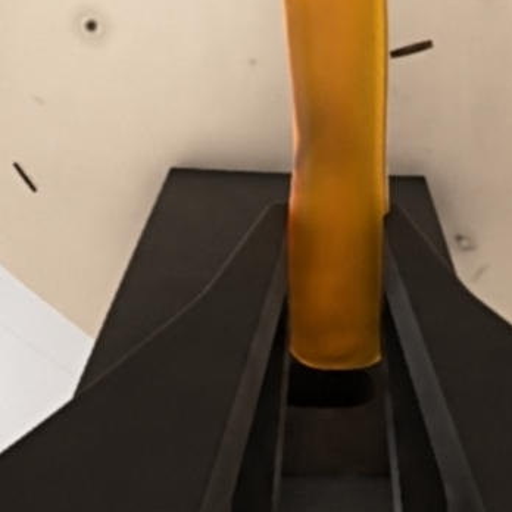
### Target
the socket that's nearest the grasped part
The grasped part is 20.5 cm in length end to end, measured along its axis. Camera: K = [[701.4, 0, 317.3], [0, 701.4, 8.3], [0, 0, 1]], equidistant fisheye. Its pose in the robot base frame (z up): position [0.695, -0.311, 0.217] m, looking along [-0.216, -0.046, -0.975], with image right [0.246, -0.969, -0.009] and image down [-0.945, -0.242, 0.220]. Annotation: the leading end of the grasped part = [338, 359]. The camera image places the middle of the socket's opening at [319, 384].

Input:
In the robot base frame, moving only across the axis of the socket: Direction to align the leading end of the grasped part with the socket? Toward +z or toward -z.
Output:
+z

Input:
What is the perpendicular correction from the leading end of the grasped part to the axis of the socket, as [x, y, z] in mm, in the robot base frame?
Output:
[-0.7, 3.1, 2.0]

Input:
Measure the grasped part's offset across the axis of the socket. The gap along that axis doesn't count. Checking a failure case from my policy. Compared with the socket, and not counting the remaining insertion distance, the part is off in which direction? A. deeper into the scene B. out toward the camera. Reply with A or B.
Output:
A

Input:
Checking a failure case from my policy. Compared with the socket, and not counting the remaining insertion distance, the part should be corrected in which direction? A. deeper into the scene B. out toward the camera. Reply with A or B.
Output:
B

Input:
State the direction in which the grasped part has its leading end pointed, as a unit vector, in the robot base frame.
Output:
[-0.96, -0.26, 0.00]

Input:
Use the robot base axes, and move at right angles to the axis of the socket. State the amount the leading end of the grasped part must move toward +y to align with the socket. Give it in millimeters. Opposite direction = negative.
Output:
3.1

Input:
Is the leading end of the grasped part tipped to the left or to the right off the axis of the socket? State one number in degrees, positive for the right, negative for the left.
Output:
3.0

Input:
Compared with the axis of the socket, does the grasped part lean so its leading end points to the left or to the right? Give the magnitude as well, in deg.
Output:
right, 3.0°
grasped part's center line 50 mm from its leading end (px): [336, 97]
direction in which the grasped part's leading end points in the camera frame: [0.02, 0.97, 0.22]
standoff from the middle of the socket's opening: 4.8 mm
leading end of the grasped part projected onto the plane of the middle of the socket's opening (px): [337, 378]
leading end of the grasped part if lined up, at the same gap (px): [320, 365]
